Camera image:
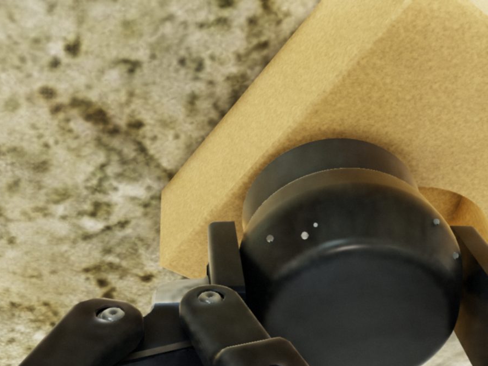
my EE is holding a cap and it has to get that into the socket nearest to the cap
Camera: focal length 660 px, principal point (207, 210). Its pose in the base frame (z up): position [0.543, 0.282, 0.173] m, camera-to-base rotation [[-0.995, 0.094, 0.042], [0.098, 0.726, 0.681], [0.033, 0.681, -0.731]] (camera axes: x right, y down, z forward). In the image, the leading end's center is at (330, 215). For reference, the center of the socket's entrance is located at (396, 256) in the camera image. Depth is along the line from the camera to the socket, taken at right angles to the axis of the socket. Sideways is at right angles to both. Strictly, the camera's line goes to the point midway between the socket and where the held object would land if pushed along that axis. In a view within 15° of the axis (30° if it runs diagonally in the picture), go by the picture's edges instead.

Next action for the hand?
Swing the cap's rear end 9° away from the camera, pivoting on its leading end. Move the cap 15 mm right and 34 mm away from the camera. Then slide it straight in.

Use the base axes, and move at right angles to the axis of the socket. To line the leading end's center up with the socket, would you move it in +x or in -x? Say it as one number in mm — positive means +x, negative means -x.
-23

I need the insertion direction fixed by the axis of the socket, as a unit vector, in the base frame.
[0.00, 0.00, -1.00]

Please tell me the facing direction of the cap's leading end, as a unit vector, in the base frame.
[-0.03, 0.16, -0.99]

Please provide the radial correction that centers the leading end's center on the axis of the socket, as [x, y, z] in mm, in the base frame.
[-22.8, 29.2, 0.0]
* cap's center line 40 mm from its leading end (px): (354, 318)
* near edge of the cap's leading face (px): (306, 142)
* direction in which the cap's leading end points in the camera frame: [0.02, -0.56, 0.83]
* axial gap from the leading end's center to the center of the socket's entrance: 9 mm
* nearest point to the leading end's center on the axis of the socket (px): (403, 278)
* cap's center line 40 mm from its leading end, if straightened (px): (359, 336)
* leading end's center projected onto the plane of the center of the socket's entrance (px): (324, 193)
